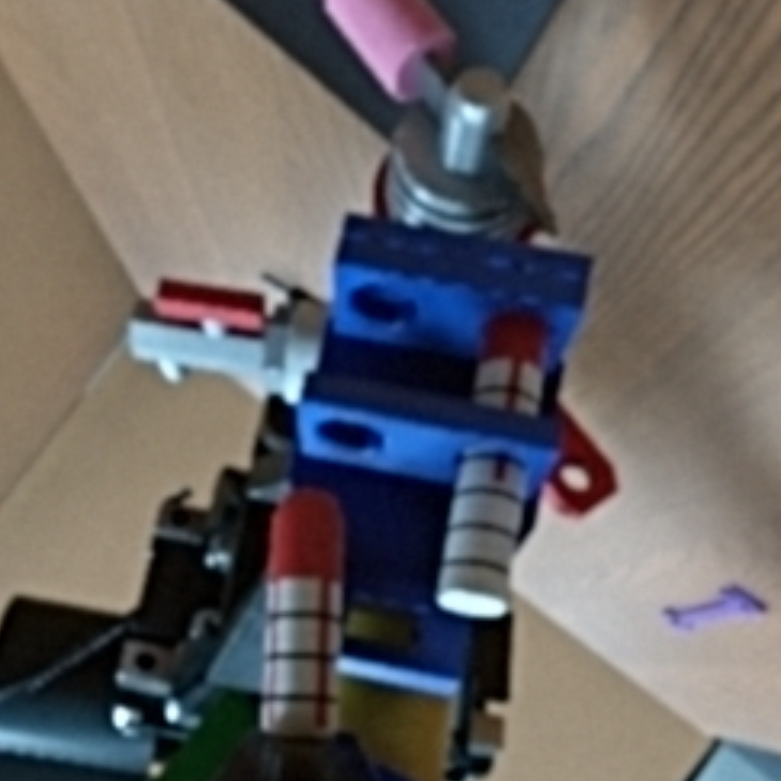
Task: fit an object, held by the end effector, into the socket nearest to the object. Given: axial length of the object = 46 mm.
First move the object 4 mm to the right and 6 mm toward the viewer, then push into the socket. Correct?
Not yet. That move goes the wrong way. Tilt the object's back end 10° to the left, pivoting on its leading end. Move the object 4 mm to the right and 6 mm away from the viewer. Then guide it straight in.
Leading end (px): (308, 497)
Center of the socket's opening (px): (351, 437)
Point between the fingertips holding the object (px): (301, 766)
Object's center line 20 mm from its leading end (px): (303, 649)
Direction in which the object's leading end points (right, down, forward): [0.03, -0.98, 0.21]
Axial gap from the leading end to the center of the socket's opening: 12 mm
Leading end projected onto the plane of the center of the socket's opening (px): (327, 413)
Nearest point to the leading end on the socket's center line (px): (333, 517)
